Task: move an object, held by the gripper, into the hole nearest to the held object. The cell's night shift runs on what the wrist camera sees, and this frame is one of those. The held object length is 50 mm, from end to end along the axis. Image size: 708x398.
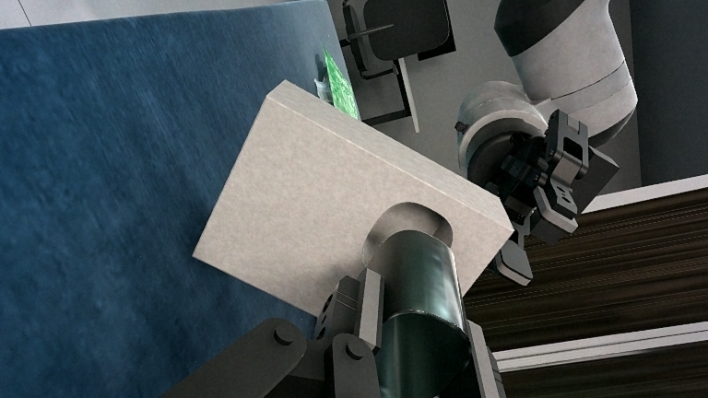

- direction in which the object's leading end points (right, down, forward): [0.09, -0.42, 0.90]
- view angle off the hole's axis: 29°
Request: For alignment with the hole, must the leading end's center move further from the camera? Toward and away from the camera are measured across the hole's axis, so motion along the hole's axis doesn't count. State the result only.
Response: no
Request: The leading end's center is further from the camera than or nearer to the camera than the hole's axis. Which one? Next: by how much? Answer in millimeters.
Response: 5 mm further
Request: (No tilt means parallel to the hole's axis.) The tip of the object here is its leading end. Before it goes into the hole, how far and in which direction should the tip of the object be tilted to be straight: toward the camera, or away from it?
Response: 2° away from the camera
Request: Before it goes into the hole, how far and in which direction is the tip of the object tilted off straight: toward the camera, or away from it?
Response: 2° toward the camera
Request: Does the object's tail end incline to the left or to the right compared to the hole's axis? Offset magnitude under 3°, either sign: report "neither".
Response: neither
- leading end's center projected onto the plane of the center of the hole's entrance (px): (407, 256)
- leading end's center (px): (408, 271)
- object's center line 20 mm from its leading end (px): (408, 302)
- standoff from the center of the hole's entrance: 11 mm
